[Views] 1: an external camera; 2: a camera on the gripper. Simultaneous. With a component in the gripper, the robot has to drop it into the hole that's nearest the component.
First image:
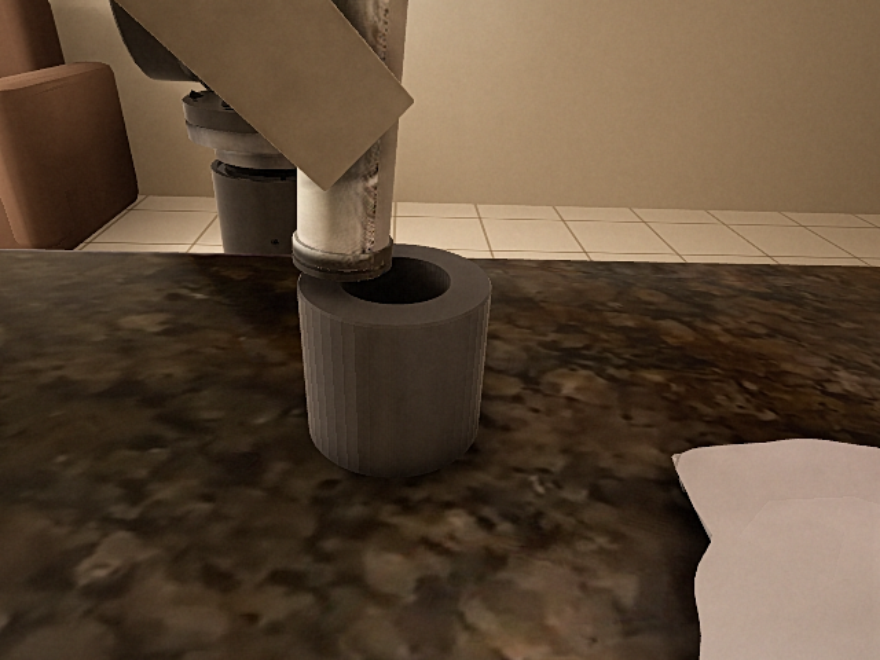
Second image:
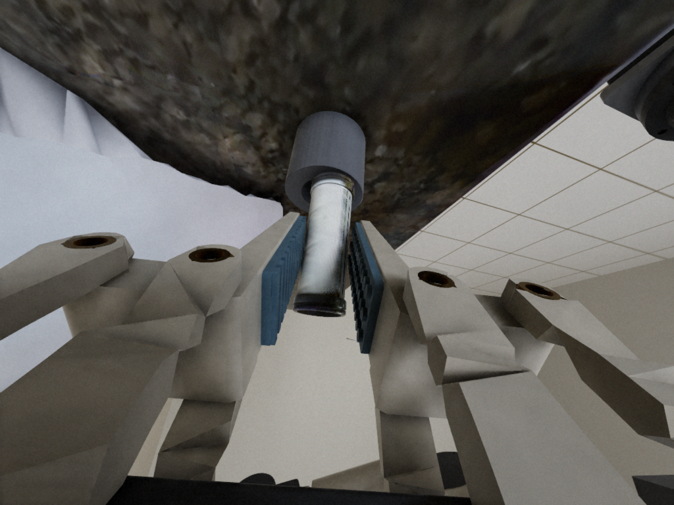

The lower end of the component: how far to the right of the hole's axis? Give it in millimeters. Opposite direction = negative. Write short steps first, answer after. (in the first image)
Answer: Leading end at (343, 262), hole at (395, 278)
Gap along the axis ≈ 2.4 mm
Pushed straight in, it lands at (343, 273)
Its miss has a component of 51.9 px to the left
Scale that way ≈ 4.85 px/mm
Offset = 51.9 / 4.85 = 10.7 mm
=> -10.7
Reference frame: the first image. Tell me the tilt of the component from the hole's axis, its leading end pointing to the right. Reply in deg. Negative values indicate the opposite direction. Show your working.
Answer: Leading end at (343, 262)
30 mm back along its center line: (348, 109)
If it were straight, that would be at (336, 109)
The difference has a component of 12.0 px to the right
At about 5.58 px/mm, that's 12.0 / 5.58 = 2.2 mm
Its rear end leans asin(2.2 / 30) = 4° that way, so its leading end points to the left
=> -4
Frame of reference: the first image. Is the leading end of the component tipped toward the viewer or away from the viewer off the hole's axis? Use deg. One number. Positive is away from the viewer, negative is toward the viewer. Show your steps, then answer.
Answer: Leading end at (343, 262)
30 mm back along its center line: (348, 109)
If it were straight, that would be at (336, 109)
The difference has a component of 0.5 px away from the viewer
At about 0.98 px/mm, that's 0.5 / 0.98 = 0.5 mm
Its rear end leans asin(0.5 / 30) = 1° that way, so its leading end points toward the viewer
=> -1
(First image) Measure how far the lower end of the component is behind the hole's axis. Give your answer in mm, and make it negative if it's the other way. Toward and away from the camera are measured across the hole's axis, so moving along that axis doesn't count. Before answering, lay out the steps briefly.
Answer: The first image: leading end at (343, 262), hole at (395, 278)
The second image: leading end at (333, 185), hole at (323, 194)
Let g be the gap along the axis, d the offset away from the first image's camera, and s the offset to the right in the first image
s ≈ -10.7 mm
In the first image it looks 3.1 mm out along the axis: 0.91 g + 0.42 d + 0.02 s = 3.1
In the second image it looks 3.8 mm across the axis (right is positive): 0.99 d - 0.11 s = 3.8
Solving: g = 2.4 mm, d = 2.6 mm
=> 2.6
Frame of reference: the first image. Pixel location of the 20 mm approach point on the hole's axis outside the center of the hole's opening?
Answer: (396, 182)
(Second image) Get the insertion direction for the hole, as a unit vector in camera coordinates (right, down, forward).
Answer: [0.08, -0.90, 0.43]
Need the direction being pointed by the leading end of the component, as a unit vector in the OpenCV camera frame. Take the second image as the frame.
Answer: [0.08, -0.93, 0.37]
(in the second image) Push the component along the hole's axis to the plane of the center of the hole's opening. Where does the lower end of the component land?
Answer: (333, 181)
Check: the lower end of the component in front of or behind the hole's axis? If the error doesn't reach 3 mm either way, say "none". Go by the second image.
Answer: In front
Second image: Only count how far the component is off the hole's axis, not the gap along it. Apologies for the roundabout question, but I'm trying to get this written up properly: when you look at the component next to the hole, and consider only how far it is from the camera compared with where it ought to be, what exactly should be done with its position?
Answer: Move it farther from the camera
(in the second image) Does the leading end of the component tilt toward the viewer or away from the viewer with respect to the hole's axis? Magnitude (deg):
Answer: 4° toward
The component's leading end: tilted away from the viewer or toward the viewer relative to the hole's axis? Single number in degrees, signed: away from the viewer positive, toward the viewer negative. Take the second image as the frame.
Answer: -4
